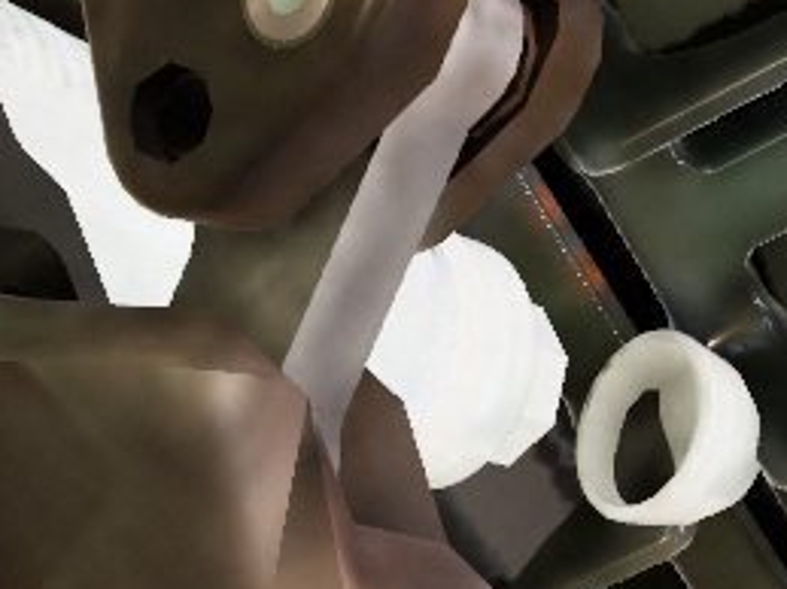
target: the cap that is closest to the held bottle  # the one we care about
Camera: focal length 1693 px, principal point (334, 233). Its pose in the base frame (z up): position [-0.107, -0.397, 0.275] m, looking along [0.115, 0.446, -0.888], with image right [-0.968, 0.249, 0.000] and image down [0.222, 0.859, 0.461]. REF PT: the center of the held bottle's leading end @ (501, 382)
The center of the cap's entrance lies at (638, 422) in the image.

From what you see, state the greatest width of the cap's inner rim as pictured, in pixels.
172 px
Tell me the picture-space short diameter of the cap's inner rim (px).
109 px
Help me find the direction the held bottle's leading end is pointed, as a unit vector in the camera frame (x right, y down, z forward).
[0.73, 0.26, 0.63]
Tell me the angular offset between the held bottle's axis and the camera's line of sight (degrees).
44 deg
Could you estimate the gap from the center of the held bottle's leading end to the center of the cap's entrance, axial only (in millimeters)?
27.2 mm
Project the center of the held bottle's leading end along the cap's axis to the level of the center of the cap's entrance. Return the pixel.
(635, 431)
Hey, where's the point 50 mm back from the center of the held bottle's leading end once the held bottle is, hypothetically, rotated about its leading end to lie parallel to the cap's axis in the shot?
(219, 279)
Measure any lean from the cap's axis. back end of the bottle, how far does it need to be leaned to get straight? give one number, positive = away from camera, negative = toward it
+12°
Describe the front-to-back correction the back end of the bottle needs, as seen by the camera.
Leaning away from the camera
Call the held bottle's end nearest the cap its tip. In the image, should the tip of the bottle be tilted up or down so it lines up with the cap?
down
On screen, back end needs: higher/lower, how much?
Higher, 2°
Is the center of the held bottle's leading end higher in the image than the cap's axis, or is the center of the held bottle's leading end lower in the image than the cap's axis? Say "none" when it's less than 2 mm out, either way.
none
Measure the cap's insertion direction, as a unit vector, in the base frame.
[-0.68, 0.69, -0.25]
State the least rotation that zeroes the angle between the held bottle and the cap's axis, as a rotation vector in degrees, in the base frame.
[8, 9, 4]
